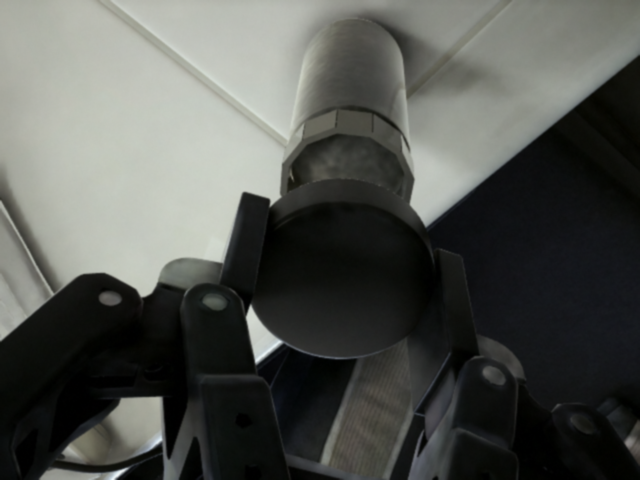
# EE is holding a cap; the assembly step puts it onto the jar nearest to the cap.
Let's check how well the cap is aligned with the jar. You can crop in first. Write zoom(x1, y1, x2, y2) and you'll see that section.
zoom(210, 80, 540, 410)
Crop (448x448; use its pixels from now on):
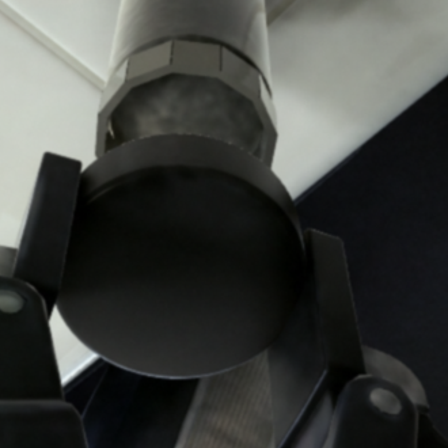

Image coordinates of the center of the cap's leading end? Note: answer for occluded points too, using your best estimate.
(177, 241)

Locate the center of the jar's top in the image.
(185, 145)

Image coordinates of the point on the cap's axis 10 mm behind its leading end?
(177, 272)

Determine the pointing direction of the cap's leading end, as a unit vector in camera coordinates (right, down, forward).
[0.03, -0.53, 0.85]

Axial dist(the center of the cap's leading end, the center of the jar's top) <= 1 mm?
no

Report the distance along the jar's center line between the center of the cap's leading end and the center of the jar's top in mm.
36.0 mm

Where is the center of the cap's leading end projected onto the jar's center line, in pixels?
(179, 249)

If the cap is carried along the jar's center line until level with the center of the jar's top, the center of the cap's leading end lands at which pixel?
(182, 138)

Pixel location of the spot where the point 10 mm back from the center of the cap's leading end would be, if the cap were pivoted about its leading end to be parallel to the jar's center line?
(175, 276)

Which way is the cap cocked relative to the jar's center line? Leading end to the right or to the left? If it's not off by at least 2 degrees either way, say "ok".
ok

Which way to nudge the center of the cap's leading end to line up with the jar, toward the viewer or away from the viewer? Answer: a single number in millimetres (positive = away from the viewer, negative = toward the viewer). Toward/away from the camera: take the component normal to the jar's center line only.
+1.9

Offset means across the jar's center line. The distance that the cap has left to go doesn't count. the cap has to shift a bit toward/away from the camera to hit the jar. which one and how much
away, 1.9 mm

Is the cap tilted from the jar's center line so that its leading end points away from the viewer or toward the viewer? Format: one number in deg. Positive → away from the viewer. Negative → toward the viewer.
+5

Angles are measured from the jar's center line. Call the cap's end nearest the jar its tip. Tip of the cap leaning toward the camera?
No

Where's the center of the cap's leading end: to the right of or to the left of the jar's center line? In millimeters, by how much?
0.5 mm left

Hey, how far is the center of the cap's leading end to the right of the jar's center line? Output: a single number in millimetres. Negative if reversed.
-0.5

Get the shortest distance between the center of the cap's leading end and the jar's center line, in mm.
2.0
